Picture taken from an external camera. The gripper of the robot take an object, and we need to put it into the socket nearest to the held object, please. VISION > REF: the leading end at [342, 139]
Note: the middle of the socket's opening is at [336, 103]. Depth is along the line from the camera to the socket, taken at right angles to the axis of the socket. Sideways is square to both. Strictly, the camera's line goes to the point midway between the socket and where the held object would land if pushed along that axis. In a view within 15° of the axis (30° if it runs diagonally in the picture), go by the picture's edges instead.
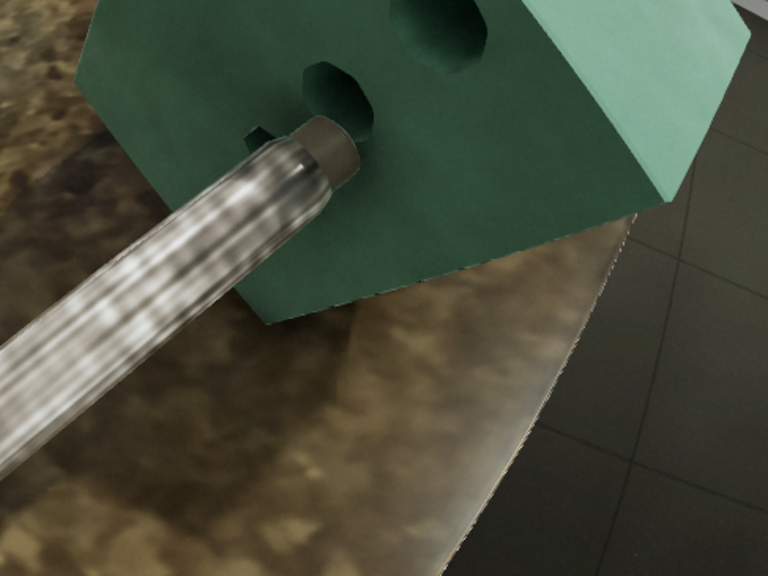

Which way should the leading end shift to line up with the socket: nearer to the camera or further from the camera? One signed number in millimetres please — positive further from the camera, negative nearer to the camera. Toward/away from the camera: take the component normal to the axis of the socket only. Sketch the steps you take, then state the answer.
Leading end at [342, 139], socket at [336, 103]
Gap along the axis ≈ 1.1 mm
Pushed straight in, it lands at [348, 134]
Its miss has a component of 10.3 px further from the camera
Scale that way ≈ 4.8 px/mm
Offset = 10.3 / 4.8 = 2.1 mm
Answer: -2.1
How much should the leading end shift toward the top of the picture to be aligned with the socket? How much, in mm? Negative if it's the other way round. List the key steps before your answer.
Leading end at [342, 139], socket at [336, 103]
Gap along the axis ≈ 1.1 mm
Pushed straight in, it lands at [348, 134]
Its miss has a component of 31.2 px toward the bottom of the picture
Scale that way ≈ 8.23 px/mm
Offset = 31.2 / 8.23 = 3.8 mm
Answer: 3.8
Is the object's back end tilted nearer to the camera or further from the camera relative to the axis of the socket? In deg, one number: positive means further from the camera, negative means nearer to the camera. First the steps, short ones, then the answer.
If it were straight, the object would be seen about 55° from end-on
It's seen about 68° from end-on
Its back end leans 68 - 55 = 13° further from the camera, so its leading end points nearer to the camera
Answer: 13
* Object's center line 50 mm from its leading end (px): [9, 405]
